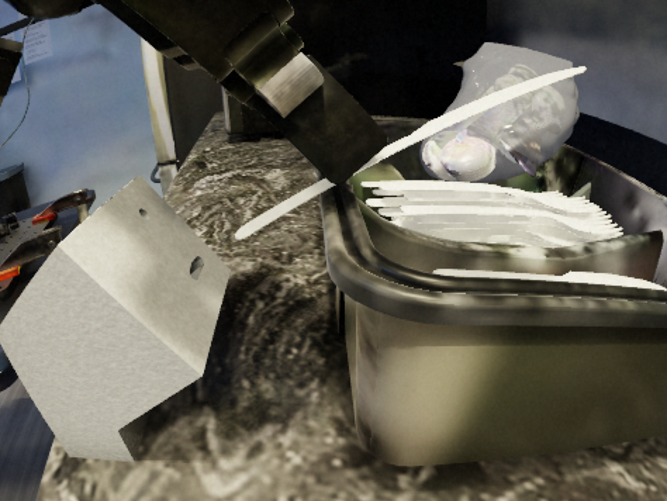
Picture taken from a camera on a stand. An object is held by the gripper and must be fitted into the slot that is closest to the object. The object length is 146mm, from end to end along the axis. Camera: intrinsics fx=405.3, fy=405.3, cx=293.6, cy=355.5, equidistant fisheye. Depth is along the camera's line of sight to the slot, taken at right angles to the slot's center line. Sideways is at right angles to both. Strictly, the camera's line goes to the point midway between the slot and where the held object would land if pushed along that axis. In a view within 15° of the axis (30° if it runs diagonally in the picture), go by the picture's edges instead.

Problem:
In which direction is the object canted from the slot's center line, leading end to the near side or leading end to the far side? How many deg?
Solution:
9° to the near side

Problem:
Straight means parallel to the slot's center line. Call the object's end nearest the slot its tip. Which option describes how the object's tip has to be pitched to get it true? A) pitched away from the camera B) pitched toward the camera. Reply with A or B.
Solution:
A

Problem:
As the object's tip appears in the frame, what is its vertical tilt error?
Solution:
Tip tilted up

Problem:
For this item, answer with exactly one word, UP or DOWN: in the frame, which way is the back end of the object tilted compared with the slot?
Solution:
DOWN

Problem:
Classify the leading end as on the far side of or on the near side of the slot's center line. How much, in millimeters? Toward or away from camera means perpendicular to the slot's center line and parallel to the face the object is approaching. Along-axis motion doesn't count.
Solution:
0 mm
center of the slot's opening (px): (196, 267)
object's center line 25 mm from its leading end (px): (300, 197)
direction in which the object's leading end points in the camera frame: [-0.86, 0.46, 0.23]
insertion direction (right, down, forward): [-0.80, 0.46, 0.39]
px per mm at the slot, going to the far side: 1.3
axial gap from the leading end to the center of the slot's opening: 19 mm
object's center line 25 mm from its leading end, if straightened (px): (295, 193)
